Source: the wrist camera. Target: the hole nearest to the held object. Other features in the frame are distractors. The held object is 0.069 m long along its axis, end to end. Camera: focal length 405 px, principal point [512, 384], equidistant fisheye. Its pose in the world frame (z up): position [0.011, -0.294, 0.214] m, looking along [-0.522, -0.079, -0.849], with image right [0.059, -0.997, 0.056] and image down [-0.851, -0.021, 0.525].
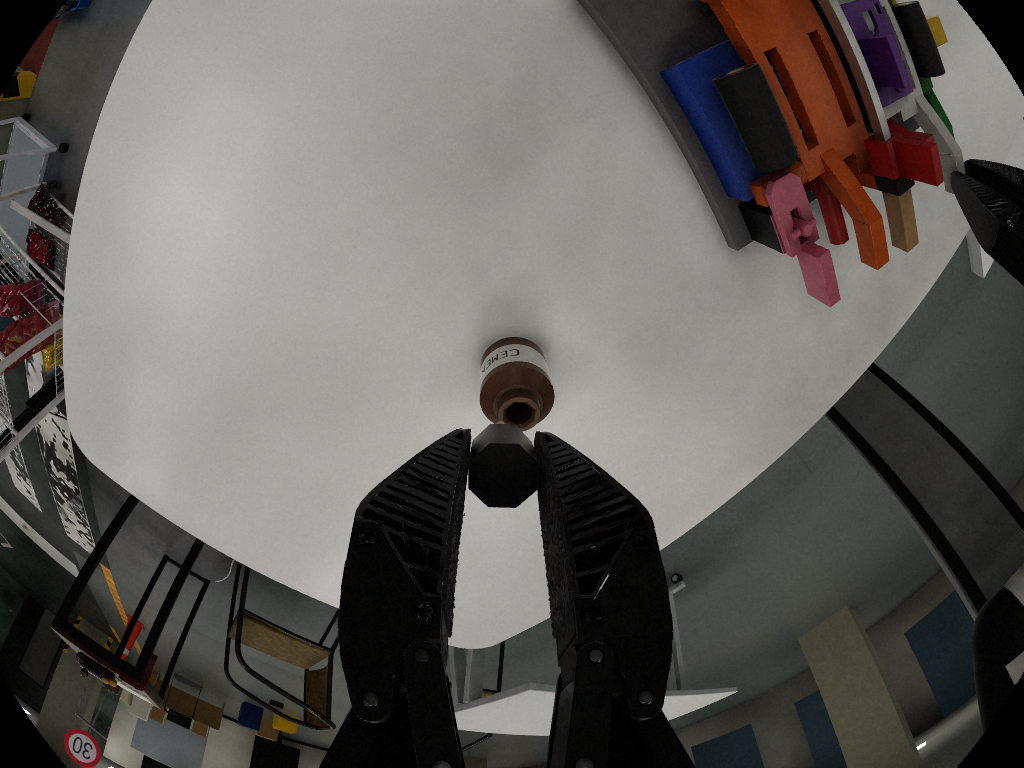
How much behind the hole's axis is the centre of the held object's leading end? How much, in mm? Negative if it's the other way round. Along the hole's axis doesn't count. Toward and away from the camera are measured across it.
-2.0

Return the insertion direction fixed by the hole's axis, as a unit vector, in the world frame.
[0.00, 0.00, -1.00]

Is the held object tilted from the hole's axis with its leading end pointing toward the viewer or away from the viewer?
Away
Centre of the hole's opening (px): [519, 415]
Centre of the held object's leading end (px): [500, 424]
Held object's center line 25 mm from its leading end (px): [501, 438]
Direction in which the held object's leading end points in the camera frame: [-0.04, -0.14, 0.99]
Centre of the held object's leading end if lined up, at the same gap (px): [520, 426]
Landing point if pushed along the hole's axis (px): [499, 413]
